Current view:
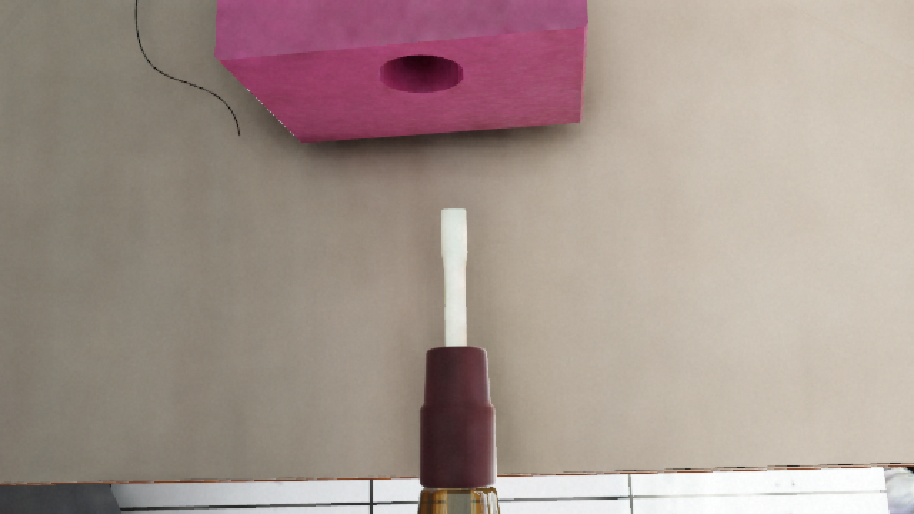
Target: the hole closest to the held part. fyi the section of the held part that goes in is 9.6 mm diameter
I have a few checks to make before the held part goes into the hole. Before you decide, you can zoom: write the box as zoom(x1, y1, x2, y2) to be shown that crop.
zoom(170, 0, 660, 490)
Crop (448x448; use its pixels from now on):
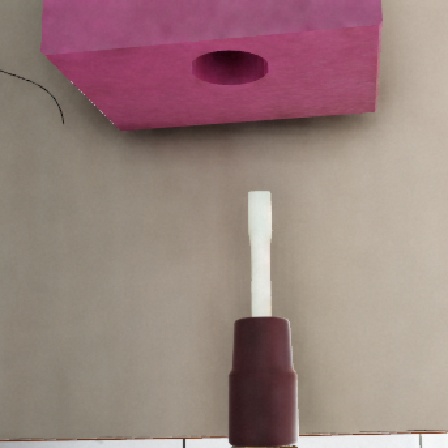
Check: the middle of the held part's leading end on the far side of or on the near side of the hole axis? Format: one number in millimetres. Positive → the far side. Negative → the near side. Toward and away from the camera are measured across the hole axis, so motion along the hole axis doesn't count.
-4.4
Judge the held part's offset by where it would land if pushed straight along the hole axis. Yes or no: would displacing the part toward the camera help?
No
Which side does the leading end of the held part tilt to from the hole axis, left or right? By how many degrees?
0 degrees
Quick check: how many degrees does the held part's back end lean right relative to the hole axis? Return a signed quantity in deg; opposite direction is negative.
0
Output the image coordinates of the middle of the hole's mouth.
(229,68)
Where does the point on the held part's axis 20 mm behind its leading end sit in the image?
(261,307)
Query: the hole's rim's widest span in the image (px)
80
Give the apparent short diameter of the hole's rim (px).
35
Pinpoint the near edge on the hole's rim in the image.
(228,50)
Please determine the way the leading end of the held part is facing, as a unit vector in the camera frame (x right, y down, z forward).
[-0.02, -0.97, 0.23]
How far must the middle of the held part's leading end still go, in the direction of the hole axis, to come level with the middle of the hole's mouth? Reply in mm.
25.0 mm
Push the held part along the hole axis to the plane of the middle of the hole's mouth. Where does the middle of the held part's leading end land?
(256,57)
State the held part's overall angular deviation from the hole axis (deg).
2
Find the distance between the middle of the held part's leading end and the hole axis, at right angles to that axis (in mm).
6.6
